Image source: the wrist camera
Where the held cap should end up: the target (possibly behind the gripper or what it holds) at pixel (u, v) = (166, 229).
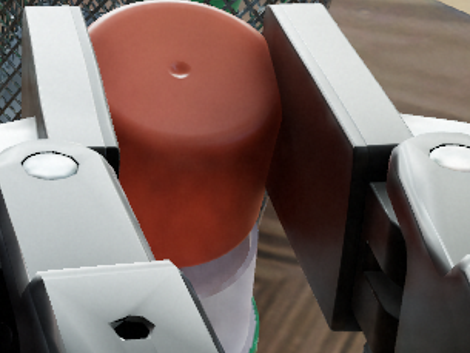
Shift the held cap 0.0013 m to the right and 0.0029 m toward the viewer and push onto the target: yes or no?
No. Tilt the held cap's top 6° to the left, pivoting on its lower end. Then make that move, and slide it straight on.

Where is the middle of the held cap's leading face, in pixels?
x=157, y=185

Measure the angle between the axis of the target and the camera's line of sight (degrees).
39°

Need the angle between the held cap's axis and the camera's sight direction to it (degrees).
40°

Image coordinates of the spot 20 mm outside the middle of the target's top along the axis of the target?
x=170, y=123

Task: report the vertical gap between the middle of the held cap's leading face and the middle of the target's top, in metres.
0.0052 m

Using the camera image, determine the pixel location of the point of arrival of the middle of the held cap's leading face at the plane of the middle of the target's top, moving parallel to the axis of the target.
x=156, y=210
